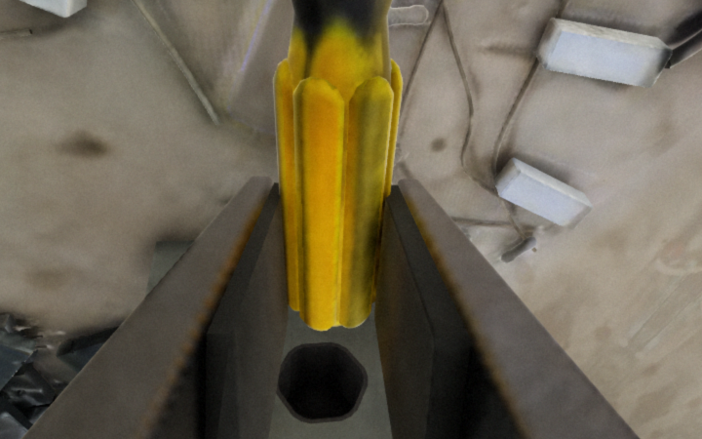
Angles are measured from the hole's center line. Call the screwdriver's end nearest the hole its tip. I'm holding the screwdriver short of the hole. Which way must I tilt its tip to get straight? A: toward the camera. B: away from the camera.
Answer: B

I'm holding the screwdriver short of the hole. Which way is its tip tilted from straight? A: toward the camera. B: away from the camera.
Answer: A

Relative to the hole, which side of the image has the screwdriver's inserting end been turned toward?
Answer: Right
